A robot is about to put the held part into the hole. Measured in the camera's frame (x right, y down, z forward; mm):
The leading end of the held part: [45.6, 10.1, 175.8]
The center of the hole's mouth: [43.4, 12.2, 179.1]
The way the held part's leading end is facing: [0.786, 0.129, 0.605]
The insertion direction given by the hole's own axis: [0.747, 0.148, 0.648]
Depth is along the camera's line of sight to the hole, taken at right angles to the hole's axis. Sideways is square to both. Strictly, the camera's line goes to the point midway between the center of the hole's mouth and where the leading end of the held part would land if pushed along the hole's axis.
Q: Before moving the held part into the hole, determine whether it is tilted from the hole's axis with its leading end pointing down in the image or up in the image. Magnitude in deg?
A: up, 1°
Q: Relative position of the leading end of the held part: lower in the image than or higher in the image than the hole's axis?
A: higher
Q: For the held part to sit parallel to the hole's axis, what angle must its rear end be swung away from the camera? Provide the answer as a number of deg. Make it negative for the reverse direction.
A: -3
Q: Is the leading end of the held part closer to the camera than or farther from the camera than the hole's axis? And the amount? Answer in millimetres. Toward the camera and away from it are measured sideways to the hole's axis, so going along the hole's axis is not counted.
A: closer, 4 mm
